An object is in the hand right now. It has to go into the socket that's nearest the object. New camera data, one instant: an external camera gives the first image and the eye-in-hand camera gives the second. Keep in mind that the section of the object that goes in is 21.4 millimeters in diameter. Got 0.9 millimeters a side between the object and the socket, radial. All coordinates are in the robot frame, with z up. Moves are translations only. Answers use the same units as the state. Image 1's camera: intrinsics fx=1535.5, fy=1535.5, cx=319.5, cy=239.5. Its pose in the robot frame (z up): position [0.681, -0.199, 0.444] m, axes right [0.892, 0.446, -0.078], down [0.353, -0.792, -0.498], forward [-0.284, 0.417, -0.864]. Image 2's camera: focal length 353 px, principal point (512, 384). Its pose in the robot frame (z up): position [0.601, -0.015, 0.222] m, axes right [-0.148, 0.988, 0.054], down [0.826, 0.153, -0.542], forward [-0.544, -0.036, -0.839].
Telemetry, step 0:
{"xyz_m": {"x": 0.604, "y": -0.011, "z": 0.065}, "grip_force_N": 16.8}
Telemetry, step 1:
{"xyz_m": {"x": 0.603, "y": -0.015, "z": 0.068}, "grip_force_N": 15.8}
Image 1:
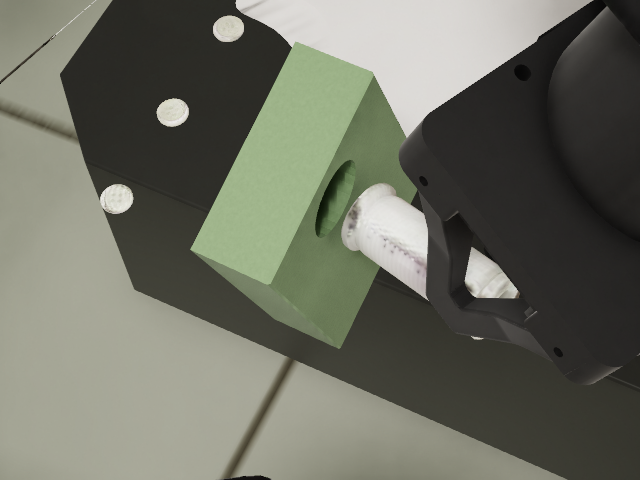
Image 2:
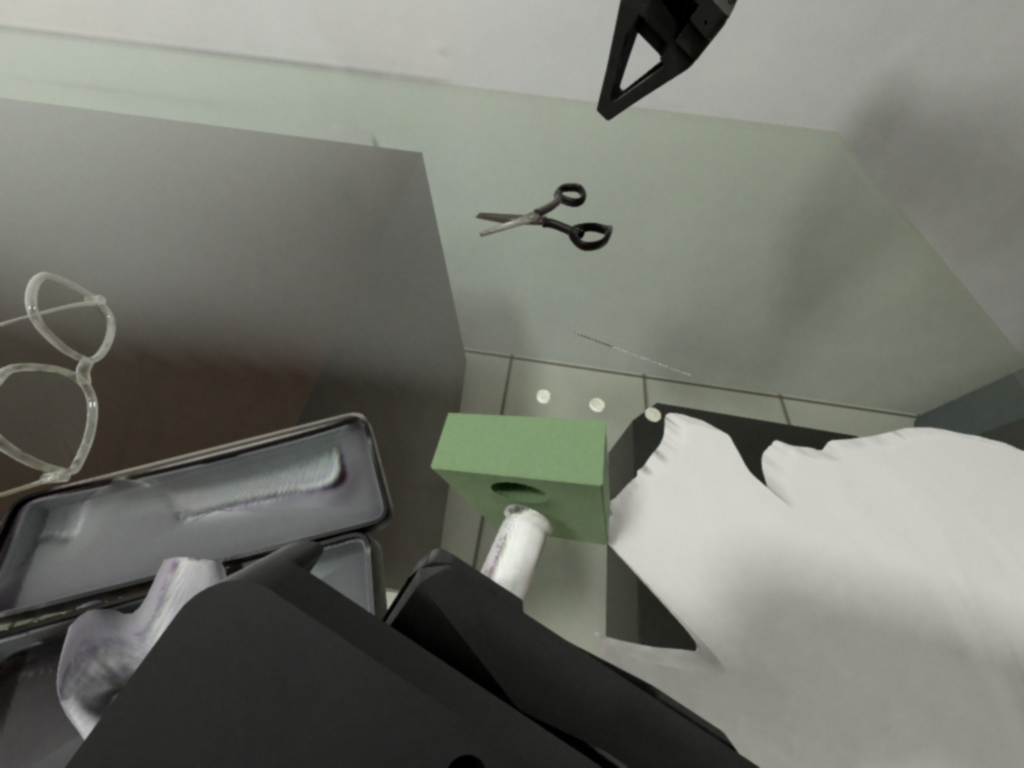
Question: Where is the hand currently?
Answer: {"x": 0.603, "y": -0.015, "z": 0.068}
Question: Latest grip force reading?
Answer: 15.8 N
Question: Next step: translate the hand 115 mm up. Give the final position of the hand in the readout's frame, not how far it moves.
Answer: {"x": 0.603, "y": -0.015, "z": 0.183}
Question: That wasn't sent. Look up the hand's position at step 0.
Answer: {"x": 0.604, "y": -0.011, "z": 0.065}
